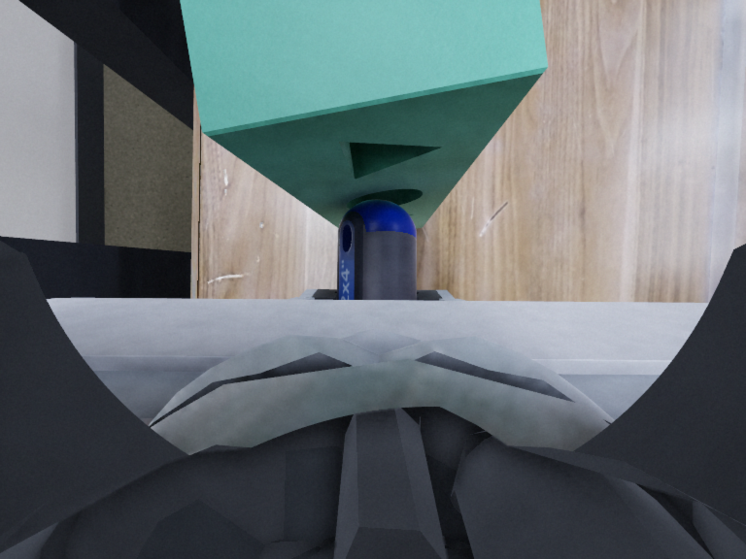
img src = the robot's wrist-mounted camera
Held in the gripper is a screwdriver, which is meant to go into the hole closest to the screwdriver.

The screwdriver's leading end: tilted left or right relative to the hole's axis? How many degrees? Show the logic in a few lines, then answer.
Leading end at (377, 203)
30 mm back along its center line: (376, 271)
If it were straight, that would be at (387, 271)
The difference has a component of 10.3 px left
At about 2.31 px/mm, that's 10.3 / 2.31 = 4.5 mm
Its back end leans asin(4.5 / 30) = 9° that way, so its leading end points right
Answer: 9° right
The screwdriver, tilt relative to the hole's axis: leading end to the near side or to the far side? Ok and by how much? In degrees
8° to the far side
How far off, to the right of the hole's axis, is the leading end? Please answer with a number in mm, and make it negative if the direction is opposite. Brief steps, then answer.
Leading end at (377, 203), hole at (384, 200)
Gap along the axis ≈ 1.6 mm
Pushed straight in, it lands at (376, 199)
Its miss has a component of 7.4 px left
Scale that way ≈ 2.27 px/mm
Offset = 7.4 / 2.27 = 3.3 mm
Answer: -3.3
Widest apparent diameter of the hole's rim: 78 px
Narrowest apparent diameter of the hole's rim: 17 px
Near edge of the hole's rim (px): (383, 191)
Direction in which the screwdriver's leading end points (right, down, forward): [0.01, -1.00, 0.09]
